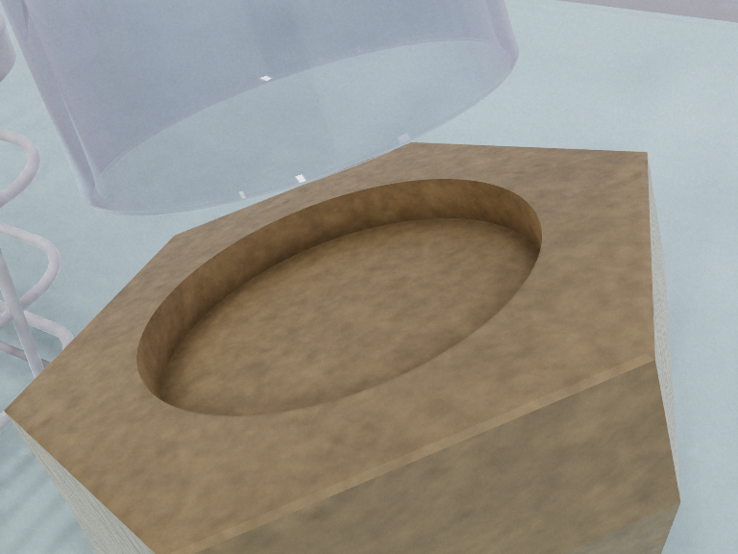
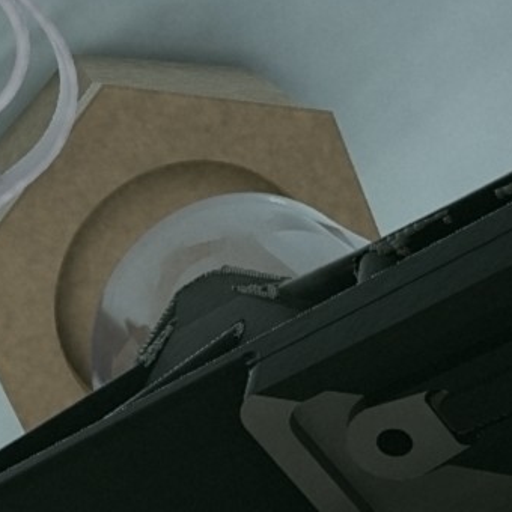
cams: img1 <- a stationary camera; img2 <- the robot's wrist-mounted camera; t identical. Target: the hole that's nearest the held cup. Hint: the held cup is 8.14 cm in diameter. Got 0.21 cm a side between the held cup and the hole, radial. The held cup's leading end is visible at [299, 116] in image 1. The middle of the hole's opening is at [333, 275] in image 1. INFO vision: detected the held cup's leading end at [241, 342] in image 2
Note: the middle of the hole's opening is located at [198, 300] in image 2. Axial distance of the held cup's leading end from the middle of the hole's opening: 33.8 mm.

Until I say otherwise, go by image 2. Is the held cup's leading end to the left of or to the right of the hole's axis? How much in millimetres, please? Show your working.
Leading end at [241, 342], hole at [198, 300]
Gap along the axis ≈ 33.8 mm
Pushed straight in, it lands at [212, 310]
Its miss has a component of 14.0 px to the right
Scale that way ≈ 3.21 px/mm
Offset = 14.0 / 3.21 = 4.4 mm
Answer: right, 4.4 mm

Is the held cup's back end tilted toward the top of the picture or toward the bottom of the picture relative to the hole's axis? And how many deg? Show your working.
Leading end at [241, 342]
10 mm back along its center line: [251, 352]
If it were straight, that would be at [251, 353]
The difference has a component of 0.5 px toward the top of the picture
At about 3.76 px/mm, that's 0.5 / 3.76 = 0.1 mm
Its back end leans asin(0.1 / 10) = 1° that way, so its leading end points toward the bottom of the picture
Answer: up, 1°

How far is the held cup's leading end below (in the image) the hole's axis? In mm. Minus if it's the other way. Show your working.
Leading end at [241, 342], hole at [198, 300]
Gap along the axis ≈ 33.8 mm
Pushed straight in, it lands at [212, 310]
Its miss has a component of 11.2 px toward the bottom of the picture
Scale that way ≈ 3.22 px/mm
Offset = 11.2 / 3.22 = 3.5 mm
Answer: +3.5

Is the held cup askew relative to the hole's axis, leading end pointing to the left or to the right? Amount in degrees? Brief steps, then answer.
Leading end at [241, 342]
10 mm back along its center line: [251, 352]
If it were straight, that would be at [251, 353]
The difference has a component of 1.0 px to the right
At about 3.73 px/mm, that's 1.0 / 3.73 = 0.3 mm
Its back end leans asin(0.3 / 10) = 2° that way, so its leading end points to the left
Answer: left, 2°
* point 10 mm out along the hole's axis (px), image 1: [316, 233]
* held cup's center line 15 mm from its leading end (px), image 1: [271, 35]
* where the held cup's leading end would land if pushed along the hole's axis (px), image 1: [357, 272]

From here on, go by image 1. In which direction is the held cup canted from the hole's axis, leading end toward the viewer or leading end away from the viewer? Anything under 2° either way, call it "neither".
neither

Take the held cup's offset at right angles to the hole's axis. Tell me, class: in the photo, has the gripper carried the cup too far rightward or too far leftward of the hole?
It has carried it too far rightward.
